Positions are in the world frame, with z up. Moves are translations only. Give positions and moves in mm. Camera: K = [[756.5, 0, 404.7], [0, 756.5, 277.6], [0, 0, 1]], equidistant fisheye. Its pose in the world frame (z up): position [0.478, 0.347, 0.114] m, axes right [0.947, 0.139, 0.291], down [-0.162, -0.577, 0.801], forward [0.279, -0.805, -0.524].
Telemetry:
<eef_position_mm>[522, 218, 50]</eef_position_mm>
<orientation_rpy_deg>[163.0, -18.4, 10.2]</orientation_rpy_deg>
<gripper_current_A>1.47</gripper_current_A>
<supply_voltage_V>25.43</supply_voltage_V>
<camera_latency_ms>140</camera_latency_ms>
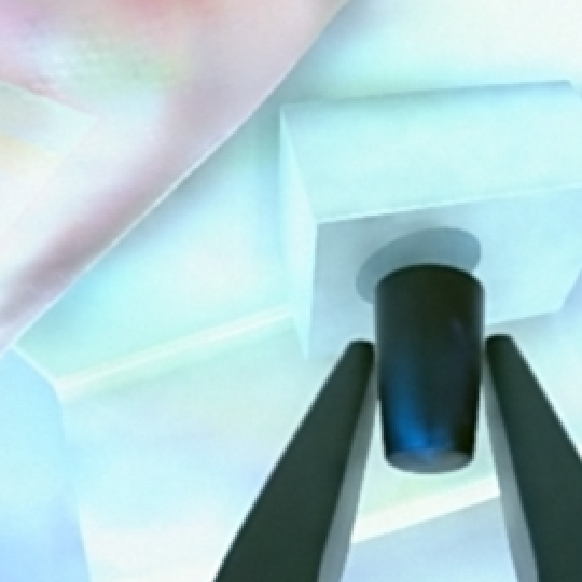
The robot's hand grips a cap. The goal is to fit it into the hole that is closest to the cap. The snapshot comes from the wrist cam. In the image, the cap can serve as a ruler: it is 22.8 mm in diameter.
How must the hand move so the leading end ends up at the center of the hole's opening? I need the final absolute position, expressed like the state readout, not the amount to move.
[522, 218, 44]
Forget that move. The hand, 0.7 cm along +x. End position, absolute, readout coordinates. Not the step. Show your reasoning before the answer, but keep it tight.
Now at [522, 218, 50]
Move by [7, 0, 0]
x: 522 + 7 = 529
y: 218 + 0 = 218
z: 50 + 0 = 50
=> [529, 218, 50]
